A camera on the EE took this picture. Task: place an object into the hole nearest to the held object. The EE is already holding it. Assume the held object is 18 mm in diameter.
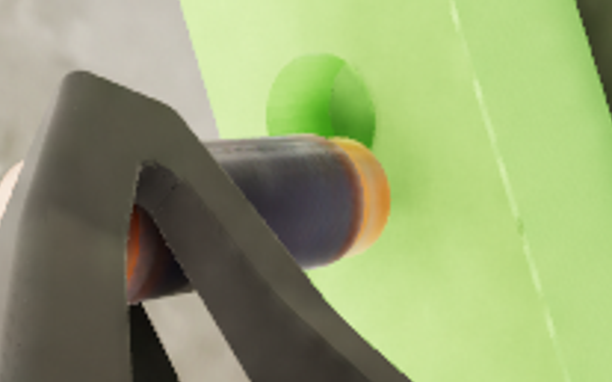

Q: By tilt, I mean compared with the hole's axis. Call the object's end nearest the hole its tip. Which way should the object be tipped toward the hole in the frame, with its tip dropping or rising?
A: rising

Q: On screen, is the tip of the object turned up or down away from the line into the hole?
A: down

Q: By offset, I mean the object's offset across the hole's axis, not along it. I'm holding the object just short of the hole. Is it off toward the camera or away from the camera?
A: It's off toward the camera.

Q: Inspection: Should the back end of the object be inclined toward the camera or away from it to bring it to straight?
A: The back end should be inclined 2° away from the camera.

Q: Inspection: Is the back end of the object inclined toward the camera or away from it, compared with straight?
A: The back end is inclined 2° toward the camera.

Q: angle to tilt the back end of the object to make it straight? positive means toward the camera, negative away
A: -2°

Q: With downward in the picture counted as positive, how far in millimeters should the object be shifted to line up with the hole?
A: -11 mm
